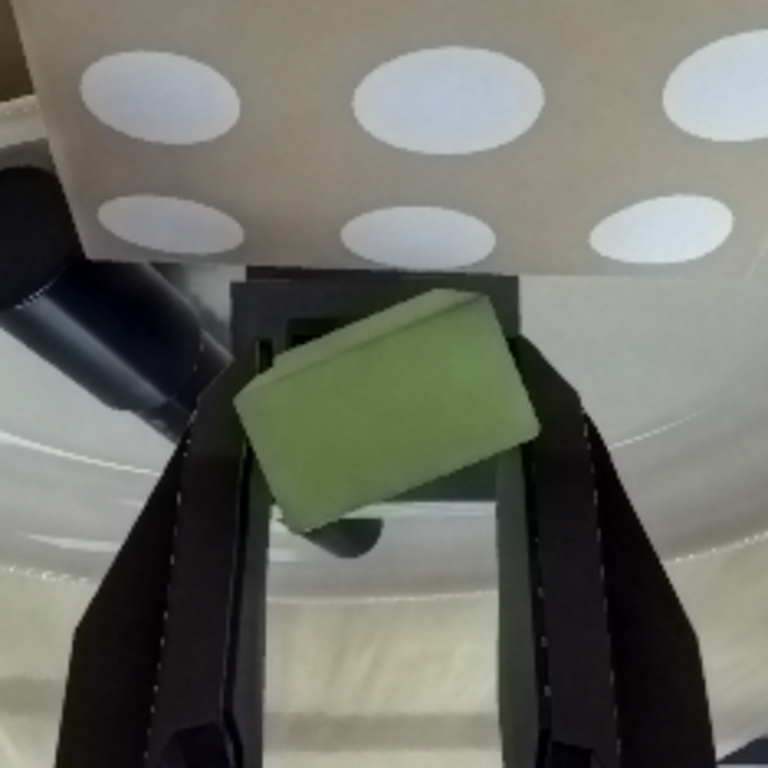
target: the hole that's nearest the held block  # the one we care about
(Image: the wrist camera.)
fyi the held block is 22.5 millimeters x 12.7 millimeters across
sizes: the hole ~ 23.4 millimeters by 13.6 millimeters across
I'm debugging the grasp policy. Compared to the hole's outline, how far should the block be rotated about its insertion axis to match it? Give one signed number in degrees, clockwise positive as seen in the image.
22°
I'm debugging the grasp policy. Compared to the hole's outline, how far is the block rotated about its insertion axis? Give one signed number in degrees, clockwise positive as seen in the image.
-22°
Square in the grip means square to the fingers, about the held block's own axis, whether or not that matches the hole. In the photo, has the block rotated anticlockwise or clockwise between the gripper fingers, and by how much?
It has rotated 22° anticlockwise between the fingers.
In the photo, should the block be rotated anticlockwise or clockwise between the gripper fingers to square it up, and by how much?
It should be rotated 22° clockwise between the fingers.
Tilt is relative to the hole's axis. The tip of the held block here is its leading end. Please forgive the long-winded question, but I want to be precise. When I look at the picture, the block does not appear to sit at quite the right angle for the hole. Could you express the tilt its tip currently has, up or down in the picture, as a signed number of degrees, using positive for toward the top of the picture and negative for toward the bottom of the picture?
+12°
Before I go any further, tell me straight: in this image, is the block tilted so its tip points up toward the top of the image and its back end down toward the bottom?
Yes
